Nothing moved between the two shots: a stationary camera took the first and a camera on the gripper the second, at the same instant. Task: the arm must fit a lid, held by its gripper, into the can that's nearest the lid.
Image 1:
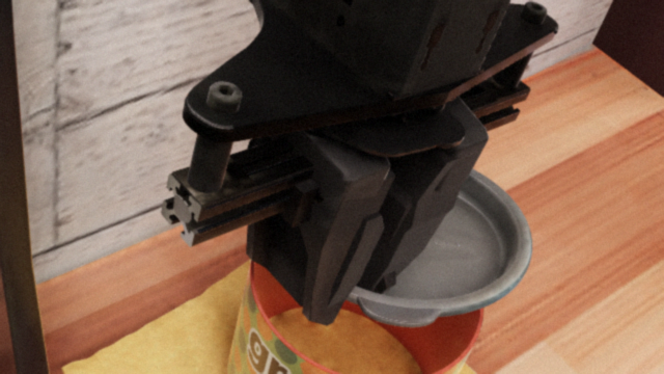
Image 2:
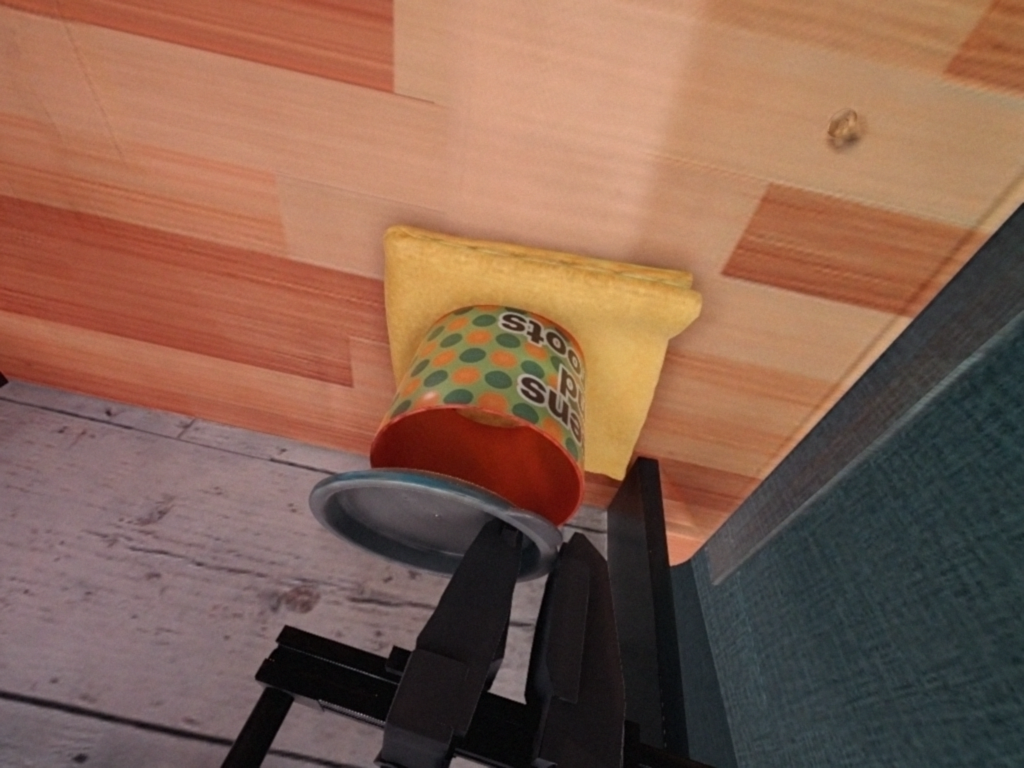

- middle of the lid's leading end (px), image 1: (400, 239)
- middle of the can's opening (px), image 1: (368, 281)
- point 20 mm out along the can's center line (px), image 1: (387, 231)
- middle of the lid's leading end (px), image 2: (439, 516)
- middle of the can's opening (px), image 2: (474, 483)
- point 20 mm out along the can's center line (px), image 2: (459, 545)
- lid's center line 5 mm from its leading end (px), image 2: (434, 534)
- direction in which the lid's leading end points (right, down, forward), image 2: [0.18, -0.76, 0.63]
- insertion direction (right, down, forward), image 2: [0.14, -0.65, 0.74]
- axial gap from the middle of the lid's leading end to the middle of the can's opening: 12.9 mm
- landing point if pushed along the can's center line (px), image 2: (450, 478)
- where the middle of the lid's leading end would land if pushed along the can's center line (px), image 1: (388, 270)

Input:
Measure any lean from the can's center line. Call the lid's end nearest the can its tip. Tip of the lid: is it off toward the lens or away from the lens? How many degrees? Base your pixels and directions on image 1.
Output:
Toward the lens, 6°

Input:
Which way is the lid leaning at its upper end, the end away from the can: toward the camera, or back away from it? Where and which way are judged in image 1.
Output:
Back away from it

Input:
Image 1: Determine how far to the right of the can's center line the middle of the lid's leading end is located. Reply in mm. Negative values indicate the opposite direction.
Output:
3.8

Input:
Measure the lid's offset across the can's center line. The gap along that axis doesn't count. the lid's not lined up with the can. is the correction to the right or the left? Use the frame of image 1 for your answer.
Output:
to the left

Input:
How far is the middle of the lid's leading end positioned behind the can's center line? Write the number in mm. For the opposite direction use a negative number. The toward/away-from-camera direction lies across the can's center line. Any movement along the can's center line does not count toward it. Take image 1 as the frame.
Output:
6.2

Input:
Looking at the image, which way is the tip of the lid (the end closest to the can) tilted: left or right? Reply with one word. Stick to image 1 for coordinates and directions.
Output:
right

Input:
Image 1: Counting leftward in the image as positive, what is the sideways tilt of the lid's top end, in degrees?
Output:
7°
